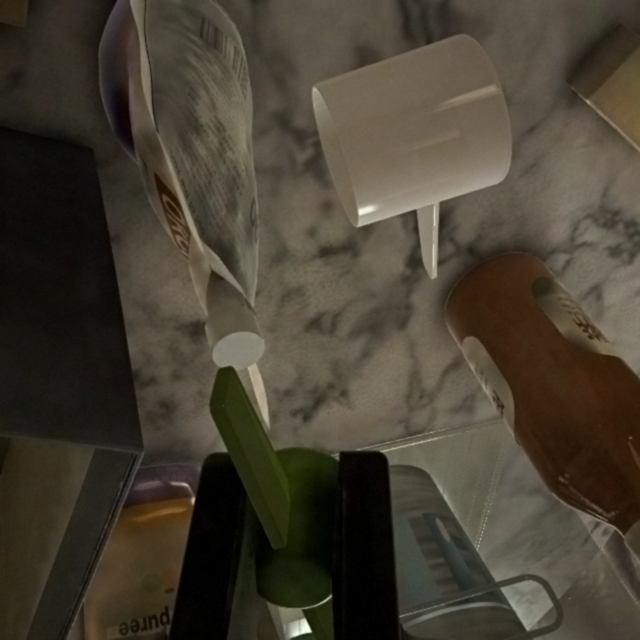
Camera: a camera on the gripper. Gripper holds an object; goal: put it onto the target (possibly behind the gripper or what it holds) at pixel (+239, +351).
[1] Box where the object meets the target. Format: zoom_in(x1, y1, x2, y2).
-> zoom_in(130, 240, 520, 630)
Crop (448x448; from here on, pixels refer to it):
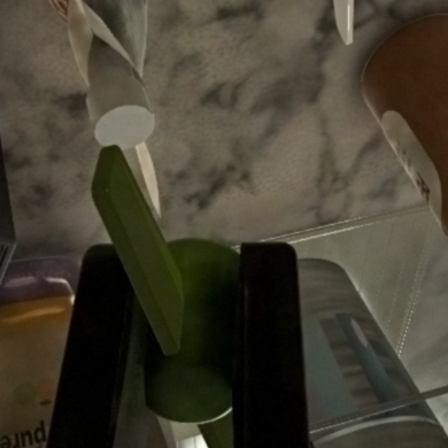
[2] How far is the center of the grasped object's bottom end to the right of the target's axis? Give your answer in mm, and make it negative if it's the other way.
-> 3.5
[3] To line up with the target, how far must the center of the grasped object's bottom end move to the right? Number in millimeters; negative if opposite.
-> -3.5
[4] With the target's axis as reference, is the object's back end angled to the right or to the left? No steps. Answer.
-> Left
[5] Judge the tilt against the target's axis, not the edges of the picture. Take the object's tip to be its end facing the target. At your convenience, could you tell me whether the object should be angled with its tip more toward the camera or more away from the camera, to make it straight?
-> Toward
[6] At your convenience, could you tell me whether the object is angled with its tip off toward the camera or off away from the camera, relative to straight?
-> Away
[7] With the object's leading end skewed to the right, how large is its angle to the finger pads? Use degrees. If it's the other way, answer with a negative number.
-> 0
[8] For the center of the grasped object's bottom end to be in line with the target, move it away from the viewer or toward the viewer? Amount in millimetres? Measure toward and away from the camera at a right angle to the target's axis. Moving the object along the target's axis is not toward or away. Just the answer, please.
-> 5.2 mm toward
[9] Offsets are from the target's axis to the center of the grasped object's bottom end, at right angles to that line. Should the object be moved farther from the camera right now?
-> No
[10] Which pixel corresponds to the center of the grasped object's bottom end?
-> [195, 275]
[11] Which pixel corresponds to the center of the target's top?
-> [125, 128]
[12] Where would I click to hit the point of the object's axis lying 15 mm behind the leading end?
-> [188, 359]
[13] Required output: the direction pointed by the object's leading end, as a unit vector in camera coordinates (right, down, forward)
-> [0.03, -0.55, 0.84]
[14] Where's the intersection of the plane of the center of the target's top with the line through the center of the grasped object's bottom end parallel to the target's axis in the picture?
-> [152, 142]
